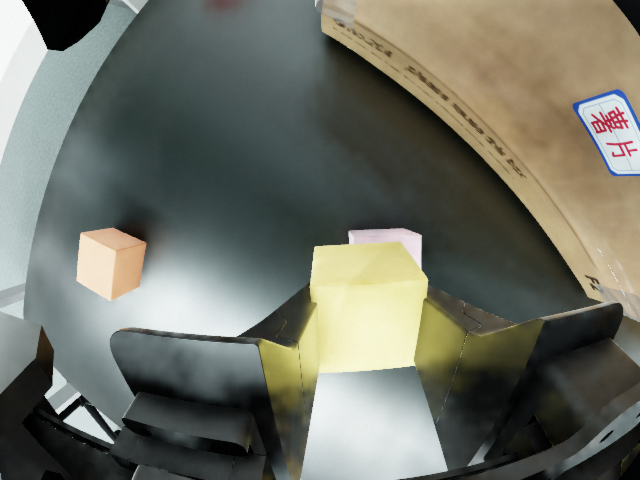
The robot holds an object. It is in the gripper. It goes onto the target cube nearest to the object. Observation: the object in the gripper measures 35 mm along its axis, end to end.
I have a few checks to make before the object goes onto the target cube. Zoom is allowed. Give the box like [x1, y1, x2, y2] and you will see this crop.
[210, 150, 470, 410]
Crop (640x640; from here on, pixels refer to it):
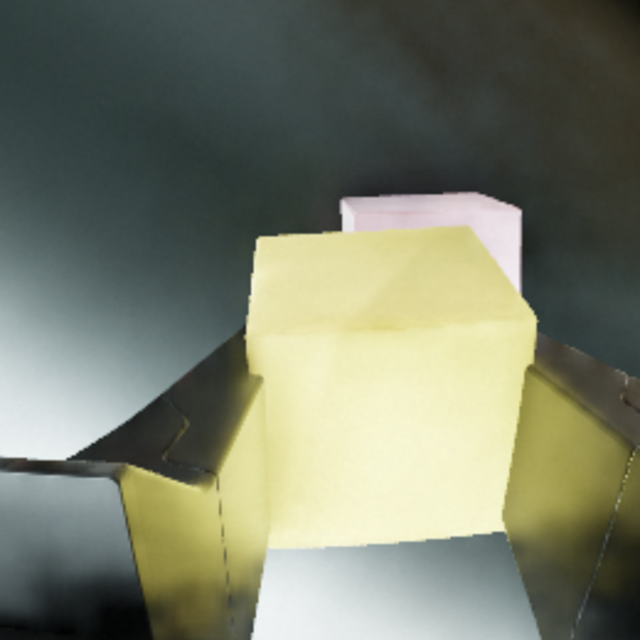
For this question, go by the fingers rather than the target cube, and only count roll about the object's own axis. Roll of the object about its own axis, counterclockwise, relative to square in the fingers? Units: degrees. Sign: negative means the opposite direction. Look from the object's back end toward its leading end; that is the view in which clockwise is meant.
2.1
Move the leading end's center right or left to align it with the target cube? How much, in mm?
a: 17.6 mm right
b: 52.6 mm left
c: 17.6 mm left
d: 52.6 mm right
a
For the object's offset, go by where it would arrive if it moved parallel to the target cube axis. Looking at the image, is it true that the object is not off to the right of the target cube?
Yes
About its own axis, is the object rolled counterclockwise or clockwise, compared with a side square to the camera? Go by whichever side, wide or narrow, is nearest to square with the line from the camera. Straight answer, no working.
Clockwise
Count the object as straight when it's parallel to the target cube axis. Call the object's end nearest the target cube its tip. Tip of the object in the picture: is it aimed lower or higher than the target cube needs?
higher
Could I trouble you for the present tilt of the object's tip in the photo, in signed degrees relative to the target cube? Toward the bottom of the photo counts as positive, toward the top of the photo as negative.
-10.9°
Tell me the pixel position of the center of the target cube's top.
(440, 296)
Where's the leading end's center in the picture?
(367, 325)
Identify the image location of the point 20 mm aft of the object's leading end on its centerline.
(380, 386)
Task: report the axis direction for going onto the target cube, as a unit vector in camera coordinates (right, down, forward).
[0.02, -0.13, 0.99]
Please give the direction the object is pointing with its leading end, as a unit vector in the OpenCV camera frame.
[0.03, -0.31, 0.95]
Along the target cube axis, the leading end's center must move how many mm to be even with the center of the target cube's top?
22.2 mm
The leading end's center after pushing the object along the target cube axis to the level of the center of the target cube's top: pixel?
(355, 295)
